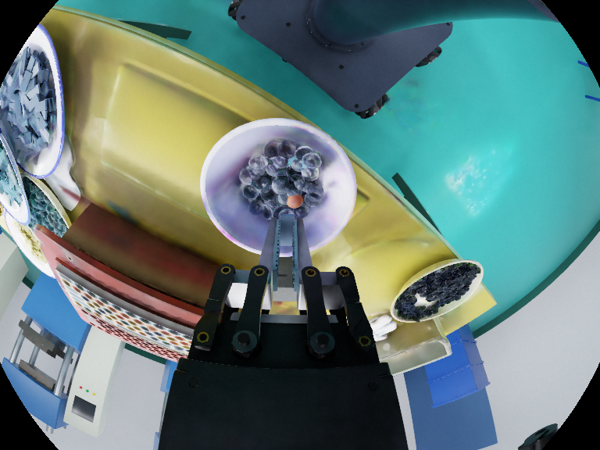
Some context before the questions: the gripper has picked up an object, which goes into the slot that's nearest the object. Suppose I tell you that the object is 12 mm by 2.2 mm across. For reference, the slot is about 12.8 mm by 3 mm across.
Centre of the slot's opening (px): (281, 275)
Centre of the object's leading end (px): (286, 245)
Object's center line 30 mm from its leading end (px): (286, 219)
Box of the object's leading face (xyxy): [279, 244, 292, 246]
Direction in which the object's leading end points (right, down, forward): [-0.06, 0.78, 0.62]
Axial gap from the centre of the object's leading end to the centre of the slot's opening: 40 mm
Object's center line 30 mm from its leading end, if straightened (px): (288, 219)
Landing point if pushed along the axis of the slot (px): (283, 272)

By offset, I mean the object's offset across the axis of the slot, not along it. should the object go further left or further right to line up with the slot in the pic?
further left

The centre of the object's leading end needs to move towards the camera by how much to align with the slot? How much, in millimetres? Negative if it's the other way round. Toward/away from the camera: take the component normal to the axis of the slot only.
4

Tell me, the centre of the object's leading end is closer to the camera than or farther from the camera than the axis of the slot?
Farther
